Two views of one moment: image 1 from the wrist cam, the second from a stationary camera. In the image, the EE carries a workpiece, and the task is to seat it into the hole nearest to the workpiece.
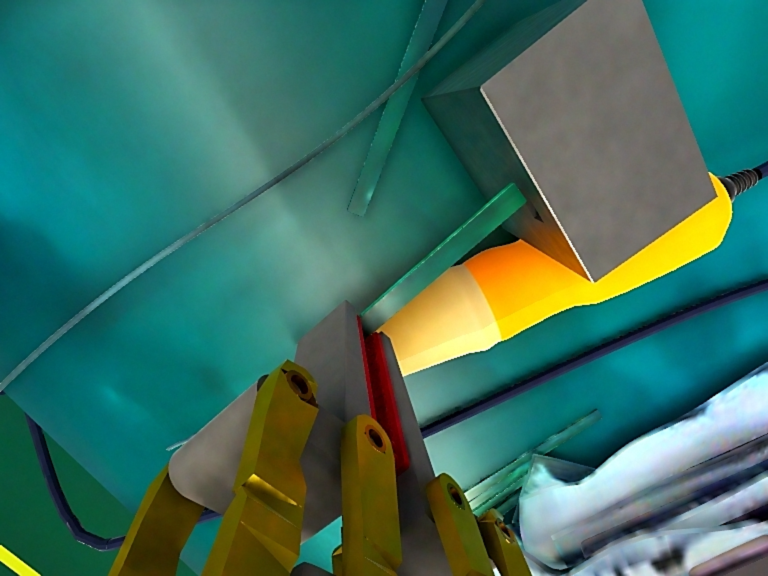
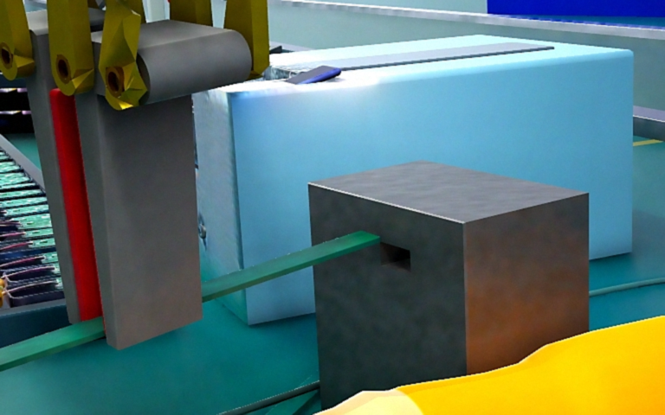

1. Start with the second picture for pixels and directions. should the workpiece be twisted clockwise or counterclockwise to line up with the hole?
counterclockwise

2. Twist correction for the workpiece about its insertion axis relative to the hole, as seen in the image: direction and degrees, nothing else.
counterclockwise 5°

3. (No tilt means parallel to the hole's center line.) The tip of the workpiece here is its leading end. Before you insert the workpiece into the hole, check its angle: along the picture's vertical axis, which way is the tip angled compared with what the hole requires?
Up

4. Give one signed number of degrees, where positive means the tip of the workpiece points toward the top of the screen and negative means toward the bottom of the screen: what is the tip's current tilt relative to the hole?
4

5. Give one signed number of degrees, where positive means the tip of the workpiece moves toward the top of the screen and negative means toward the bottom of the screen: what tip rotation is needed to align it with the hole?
-4

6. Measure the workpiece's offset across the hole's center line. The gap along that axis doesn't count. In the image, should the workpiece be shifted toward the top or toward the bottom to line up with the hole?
Toward the bottom

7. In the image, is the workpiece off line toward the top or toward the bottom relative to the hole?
Toward the top

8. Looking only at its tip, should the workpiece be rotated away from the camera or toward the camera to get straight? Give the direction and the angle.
Toward the camera, 4°

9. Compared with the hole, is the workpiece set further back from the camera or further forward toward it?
Further back

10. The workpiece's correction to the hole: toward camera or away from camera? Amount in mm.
Toward camera, 5.9 mm.

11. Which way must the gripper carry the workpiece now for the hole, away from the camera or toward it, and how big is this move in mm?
Toward the camera, 5.9 mm.
